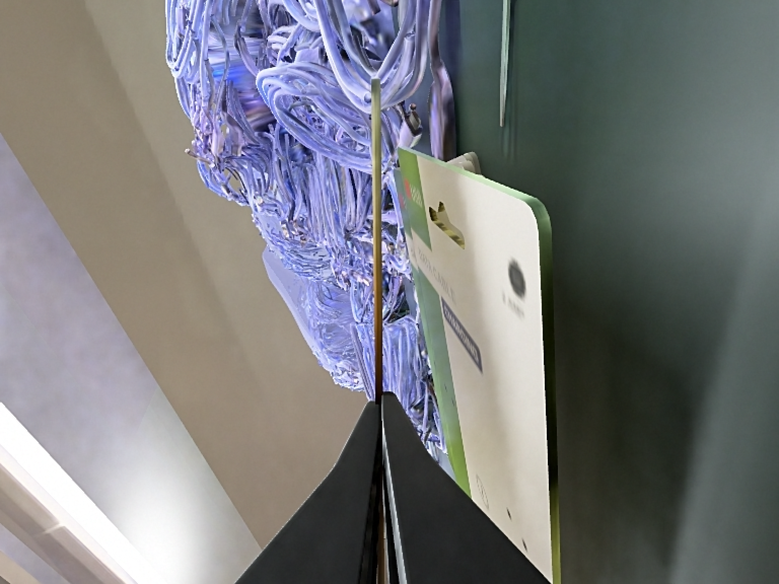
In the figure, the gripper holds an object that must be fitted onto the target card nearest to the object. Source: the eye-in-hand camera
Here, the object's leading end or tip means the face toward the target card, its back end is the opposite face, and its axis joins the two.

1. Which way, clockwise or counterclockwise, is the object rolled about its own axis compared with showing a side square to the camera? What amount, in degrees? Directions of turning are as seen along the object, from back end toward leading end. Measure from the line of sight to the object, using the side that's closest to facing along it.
25 degrees clockwise
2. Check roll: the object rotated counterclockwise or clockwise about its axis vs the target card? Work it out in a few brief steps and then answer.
Across its leading end, its midline runs from (378,109) to (382,559)
Matched to the target card, that would run from (378,104) to (381,528)
So it's rolled about 10° counterclockwise
So: Counterclockwise
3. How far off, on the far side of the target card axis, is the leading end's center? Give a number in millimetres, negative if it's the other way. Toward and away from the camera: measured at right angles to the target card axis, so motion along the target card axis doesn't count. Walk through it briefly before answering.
Leading end at (380,367), target card at (473,429)
Gap along the axis ≈ 25.6 mm
Pushed straight on, it lands at (444,350)
Its miss has a component of 4.5 px away from the camera
Scale that way ≈ 0.49 px/mm
Offset = 4.5 / 0.49 = 9.2 mm
So: 9.2
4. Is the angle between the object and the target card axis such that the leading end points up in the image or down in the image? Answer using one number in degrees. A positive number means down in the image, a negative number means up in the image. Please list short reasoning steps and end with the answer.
Leading end at (380,367)
10 mm back along its center line: (354,367)
If it were straight, that would be at (355,374)
The difference has a component of 6.4 px up in the image
At about 2.63 px/mm, that's 6.4 / 2.63 = 2.4 mm
Its back end leans asin(2.4 / 10) = 14° that way, so its leading end points down in the image
So: 14
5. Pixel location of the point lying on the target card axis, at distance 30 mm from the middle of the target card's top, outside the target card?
(390,453)
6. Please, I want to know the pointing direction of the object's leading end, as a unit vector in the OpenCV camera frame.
[1.00, -0.01, 0.03]
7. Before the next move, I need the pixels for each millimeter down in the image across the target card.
3.1
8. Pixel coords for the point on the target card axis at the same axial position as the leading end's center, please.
(402,450)
